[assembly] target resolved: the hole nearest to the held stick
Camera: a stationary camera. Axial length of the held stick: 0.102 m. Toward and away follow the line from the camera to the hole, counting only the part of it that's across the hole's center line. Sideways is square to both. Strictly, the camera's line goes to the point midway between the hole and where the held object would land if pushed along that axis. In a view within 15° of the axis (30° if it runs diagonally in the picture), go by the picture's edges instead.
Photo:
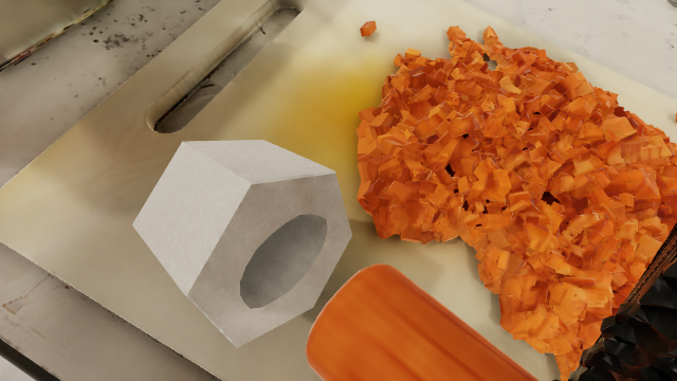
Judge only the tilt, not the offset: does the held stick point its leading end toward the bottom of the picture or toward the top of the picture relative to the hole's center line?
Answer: Up

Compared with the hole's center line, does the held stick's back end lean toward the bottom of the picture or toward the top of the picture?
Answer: Down

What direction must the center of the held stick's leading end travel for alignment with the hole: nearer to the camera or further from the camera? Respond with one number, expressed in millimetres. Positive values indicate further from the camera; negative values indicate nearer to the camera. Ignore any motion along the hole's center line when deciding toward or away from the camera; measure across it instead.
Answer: 0.5

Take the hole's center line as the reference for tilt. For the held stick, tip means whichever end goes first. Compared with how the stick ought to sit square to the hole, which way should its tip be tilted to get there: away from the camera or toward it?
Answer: Away from the camera

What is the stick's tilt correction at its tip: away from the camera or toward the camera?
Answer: The tip needs 8° away from the camera.

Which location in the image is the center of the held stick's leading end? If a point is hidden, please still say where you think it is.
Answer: (340, 302)

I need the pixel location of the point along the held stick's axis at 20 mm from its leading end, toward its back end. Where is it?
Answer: (416, 367)

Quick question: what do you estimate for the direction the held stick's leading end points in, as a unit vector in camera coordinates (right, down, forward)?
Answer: [-0.73, -0.44, 0.52]

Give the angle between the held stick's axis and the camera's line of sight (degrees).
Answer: 70°

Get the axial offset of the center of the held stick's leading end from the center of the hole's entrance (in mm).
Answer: 20.2 mm

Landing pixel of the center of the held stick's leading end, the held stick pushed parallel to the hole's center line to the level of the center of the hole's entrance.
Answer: (285, 259)

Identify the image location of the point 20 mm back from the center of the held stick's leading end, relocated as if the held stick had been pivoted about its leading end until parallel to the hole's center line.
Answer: (416, 362)
